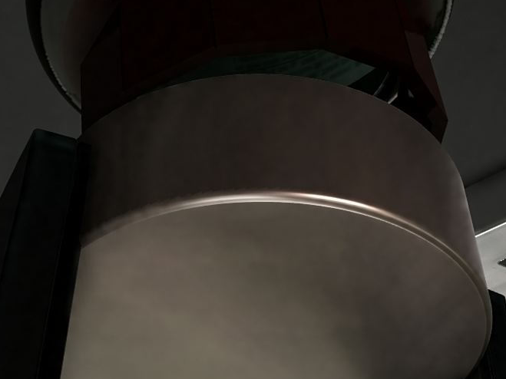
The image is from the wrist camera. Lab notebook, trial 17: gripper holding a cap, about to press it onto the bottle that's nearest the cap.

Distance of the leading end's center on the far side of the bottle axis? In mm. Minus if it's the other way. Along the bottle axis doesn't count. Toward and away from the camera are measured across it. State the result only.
2.5
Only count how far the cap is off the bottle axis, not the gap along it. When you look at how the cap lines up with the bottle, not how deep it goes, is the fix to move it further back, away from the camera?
No
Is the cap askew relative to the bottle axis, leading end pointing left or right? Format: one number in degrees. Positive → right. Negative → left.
5
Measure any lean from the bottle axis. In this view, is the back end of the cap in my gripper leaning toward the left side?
Yes
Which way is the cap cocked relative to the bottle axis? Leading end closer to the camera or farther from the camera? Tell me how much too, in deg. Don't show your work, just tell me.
Farther, 8°
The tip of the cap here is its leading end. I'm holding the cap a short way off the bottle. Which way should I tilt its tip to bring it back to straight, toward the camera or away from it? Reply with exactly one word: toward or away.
toward
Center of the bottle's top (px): [266, 165]
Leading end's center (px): [253, 233]
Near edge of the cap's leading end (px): [231, 73]
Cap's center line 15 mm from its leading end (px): [255, 329]
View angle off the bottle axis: 54°
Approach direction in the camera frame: [-0.10, -0.84, 0.54]
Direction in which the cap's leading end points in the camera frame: [0.00, -0.76, 0.65]
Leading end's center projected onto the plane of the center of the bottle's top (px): [245, 178]
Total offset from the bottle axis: 3.8 mm
